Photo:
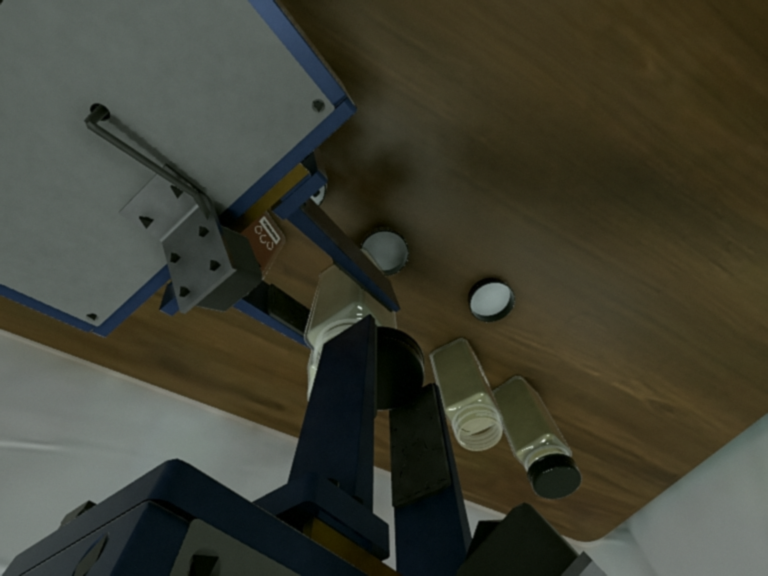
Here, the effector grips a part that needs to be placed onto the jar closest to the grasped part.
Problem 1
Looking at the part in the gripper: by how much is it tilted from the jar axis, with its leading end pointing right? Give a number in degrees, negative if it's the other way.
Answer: 2.7
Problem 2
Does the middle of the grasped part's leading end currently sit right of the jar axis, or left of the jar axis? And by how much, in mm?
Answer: 14.3 mm right
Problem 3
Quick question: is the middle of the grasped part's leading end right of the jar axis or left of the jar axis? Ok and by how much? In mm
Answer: 14.3 mm right
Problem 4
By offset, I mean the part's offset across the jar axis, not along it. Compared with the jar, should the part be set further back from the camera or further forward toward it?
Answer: Further back
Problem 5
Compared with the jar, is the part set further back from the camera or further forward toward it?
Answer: Further forward
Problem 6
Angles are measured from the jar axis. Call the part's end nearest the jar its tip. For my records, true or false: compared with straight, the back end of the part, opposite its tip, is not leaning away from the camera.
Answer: False
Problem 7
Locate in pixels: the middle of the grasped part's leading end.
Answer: (380, 361)
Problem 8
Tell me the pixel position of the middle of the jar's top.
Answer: (350, 365)
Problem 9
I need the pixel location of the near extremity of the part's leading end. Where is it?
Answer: (381, 325)
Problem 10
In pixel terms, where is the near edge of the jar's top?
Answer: (350, 334)
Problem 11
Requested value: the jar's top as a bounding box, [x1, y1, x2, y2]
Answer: [313, 334, 386, 394]
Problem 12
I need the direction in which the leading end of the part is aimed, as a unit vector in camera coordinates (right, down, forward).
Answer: [0.02, -0.51, 0.86]
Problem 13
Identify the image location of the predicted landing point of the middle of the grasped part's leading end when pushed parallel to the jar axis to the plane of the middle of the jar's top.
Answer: (379, 354)
